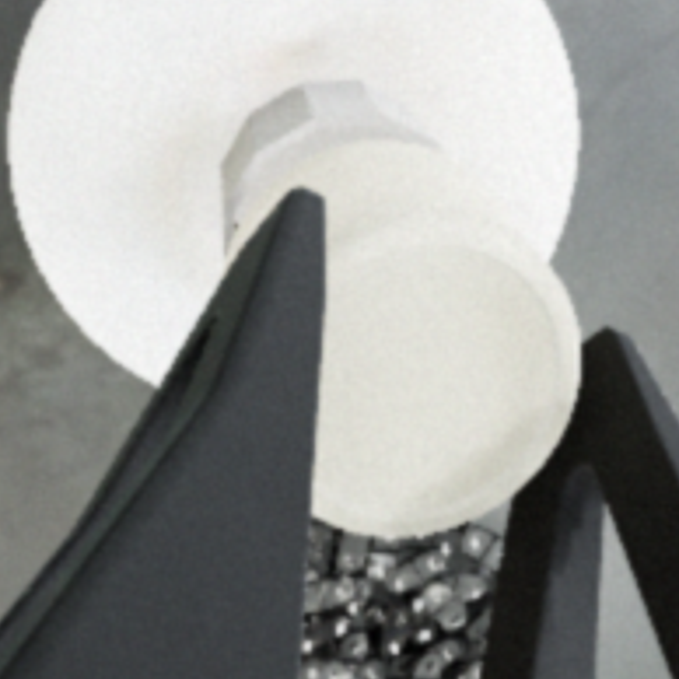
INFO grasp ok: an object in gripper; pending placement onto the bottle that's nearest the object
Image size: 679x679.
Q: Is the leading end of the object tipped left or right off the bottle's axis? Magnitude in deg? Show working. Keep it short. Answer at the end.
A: Leading end at x=377, y=290
20 mm back along its center line: x=410, y=362
If it were straight, that would be at x=406, y=365
The difference has a component of 4.0 px right
At about 9.26 px/mm, that's 4.0 / 9.26 = 0.4 mm
Its back end leans asin(0.4 / 20) = 1° that way, so its leading end points left
Final answer: left, 1°

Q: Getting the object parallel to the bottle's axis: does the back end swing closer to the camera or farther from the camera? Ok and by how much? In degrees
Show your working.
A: Leading end at x=377, y=290
20 mm back along its center line: x=410, y=362
If it were straight, that would be at x=406, y=365
The difference has a component of 0.7 px closer to the camera
At about 8.2 px/mm, that's 0.7 / 8.2 = 0.1 mm
Its back end leans asin(0.1 / 20) = 0° that way
Final answer: 0°

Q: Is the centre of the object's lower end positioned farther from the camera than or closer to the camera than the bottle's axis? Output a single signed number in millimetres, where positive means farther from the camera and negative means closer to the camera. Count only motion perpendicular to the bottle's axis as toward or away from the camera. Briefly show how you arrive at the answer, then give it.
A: Leading end at x=377, y=290, bottle at x=349, y=235
Gap along the axis ≈ 2.2 mm
Pushed straight on, it lands at x=374, y=283
Its miss has a component of 54.6 px farther from the camera
Scale that way ≈ 7.17 px/mm
Offset = 54.6 / 7.17 = 7.6 mm
Final answer: 7.6

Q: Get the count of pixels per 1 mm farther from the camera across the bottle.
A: 7.3

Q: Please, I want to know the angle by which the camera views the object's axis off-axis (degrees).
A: 25°
